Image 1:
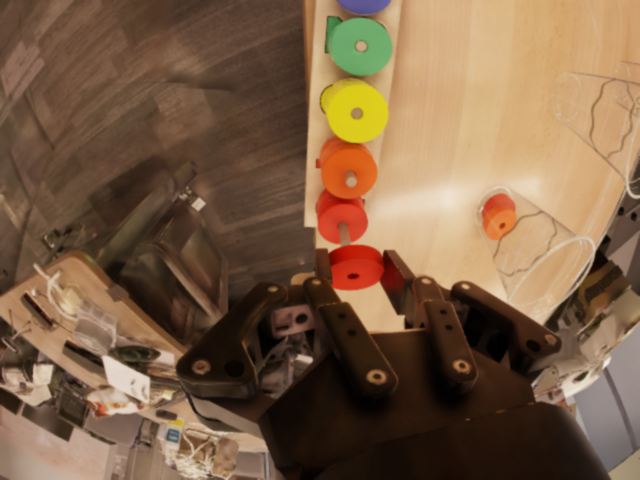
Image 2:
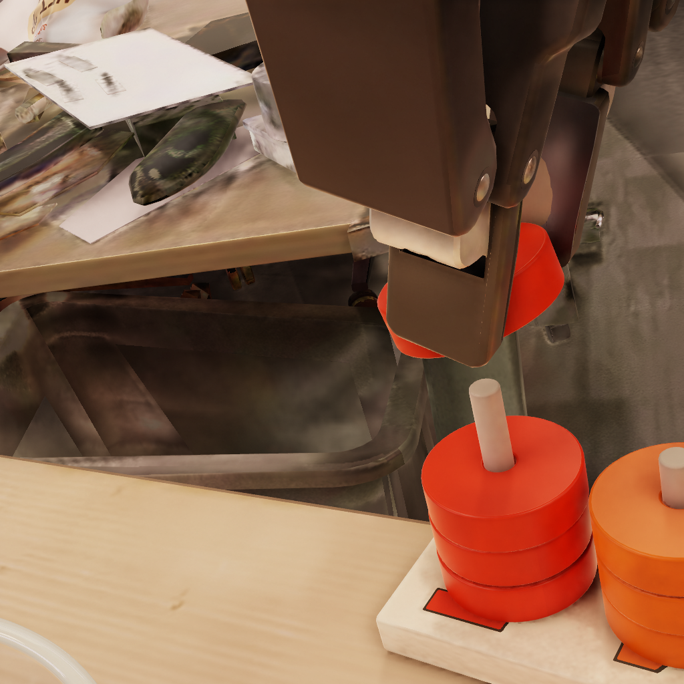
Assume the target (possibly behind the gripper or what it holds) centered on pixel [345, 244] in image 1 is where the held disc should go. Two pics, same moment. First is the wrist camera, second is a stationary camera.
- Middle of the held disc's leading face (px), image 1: (352, 262)
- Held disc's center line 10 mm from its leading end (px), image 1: (354, 276)
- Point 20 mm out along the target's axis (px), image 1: (349, 265)
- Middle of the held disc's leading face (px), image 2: (478, 309)
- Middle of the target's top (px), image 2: (483, 386)
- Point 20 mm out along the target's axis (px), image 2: (468, 307)
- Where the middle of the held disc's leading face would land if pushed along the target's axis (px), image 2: (494, 392)
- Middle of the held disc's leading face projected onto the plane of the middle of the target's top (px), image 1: (348, 240)
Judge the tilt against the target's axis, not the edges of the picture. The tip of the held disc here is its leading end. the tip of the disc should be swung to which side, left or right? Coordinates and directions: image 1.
left
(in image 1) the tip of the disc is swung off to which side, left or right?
right
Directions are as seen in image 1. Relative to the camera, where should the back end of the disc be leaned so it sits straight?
Toward the camera
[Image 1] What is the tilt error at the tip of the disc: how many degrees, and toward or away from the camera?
13° toward the camera
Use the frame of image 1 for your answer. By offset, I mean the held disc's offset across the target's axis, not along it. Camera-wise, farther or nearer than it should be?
Nearer
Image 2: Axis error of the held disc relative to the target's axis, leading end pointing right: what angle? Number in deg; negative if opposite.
12
